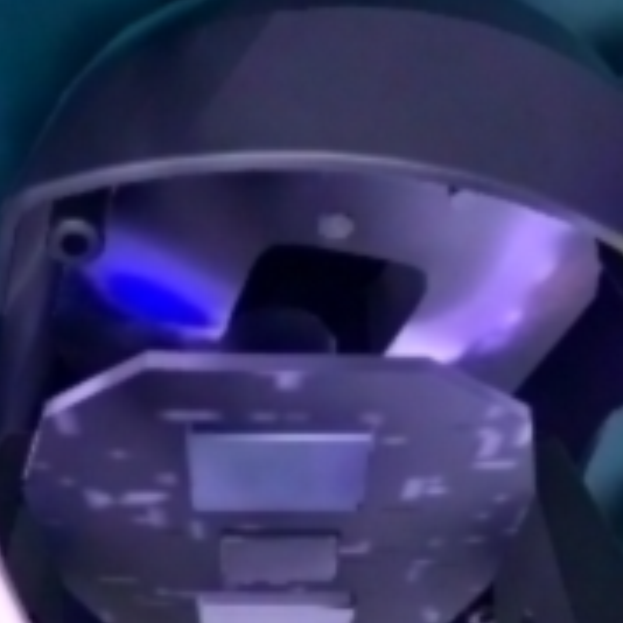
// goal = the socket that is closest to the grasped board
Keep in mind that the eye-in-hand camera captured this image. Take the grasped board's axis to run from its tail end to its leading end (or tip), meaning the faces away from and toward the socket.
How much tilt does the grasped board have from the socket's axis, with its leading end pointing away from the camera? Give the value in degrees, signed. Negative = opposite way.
-1
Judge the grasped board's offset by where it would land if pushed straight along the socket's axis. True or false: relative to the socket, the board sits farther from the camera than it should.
False
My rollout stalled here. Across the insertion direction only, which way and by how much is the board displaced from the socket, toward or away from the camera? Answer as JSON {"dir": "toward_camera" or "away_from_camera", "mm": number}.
{"dir": "toward_camera", "mm": 12.9}
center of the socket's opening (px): (325, 307)
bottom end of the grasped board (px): (276, 335)
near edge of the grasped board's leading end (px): (274, 299)
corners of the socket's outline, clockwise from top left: (265, 235), (441, 269), (376, 368), (217, 342)
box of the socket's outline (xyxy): [217, 235, 441, 368]
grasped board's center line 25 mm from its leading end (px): (278, 563)
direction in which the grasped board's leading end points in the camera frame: [-0.01, -0.75, 0.66]
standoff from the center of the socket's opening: 13.0 mm
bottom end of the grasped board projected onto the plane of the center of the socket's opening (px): (275, 238)
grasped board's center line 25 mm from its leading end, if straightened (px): (277, 562)
